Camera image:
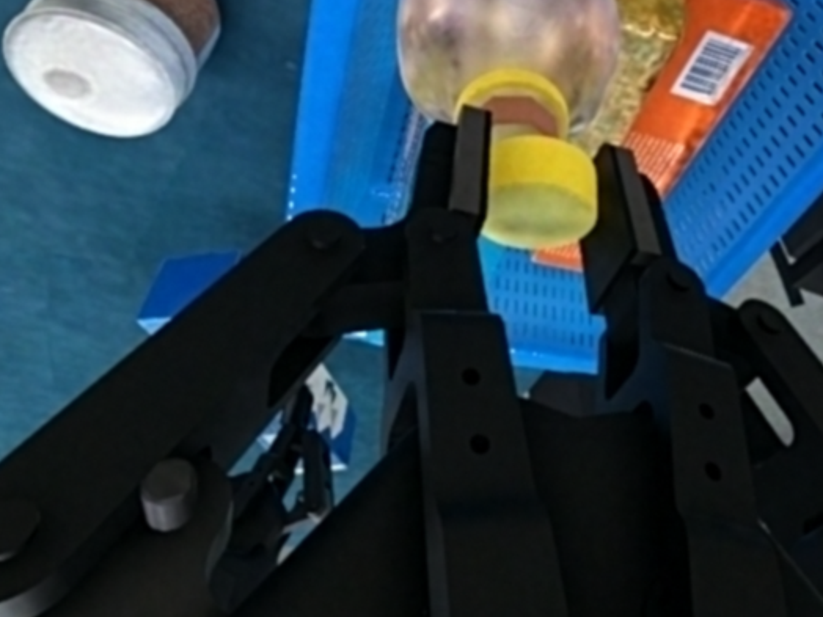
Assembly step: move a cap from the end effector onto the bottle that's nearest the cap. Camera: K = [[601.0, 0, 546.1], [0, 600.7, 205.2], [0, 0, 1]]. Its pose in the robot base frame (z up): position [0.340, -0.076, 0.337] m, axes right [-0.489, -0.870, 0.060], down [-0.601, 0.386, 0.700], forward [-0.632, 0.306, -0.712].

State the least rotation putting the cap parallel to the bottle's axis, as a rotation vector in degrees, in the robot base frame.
[10, 9, 0]
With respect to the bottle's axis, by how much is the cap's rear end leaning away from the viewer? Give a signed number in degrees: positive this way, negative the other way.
+13
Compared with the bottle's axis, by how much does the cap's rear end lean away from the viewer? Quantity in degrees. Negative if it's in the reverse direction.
+13
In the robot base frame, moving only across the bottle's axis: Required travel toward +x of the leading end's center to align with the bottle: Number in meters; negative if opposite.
+0.0020
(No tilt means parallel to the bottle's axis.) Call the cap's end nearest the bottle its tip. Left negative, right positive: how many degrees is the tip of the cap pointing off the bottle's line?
5°
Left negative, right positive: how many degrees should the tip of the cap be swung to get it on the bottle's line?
-5°
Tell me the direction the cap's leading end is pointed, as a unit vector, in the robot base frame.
[0.16, -0.18, -0.97]
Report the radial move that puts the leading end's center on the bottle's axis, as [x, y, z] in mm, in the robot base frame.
[2.0, 4.8, 0.0]
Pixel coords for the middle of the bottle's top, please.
(512, 156)
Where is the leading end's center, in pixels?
(534, 171)
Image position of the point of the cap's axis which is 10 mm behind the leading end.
(533, 206)
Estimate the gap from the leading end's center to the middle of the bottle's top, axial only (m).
0.0067 m
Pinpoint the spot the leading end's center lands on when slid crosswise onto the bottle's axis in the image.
(513, 174)
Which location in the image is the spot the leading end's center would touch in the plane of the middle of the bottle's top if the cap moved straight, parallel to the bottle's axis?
(533, 154)
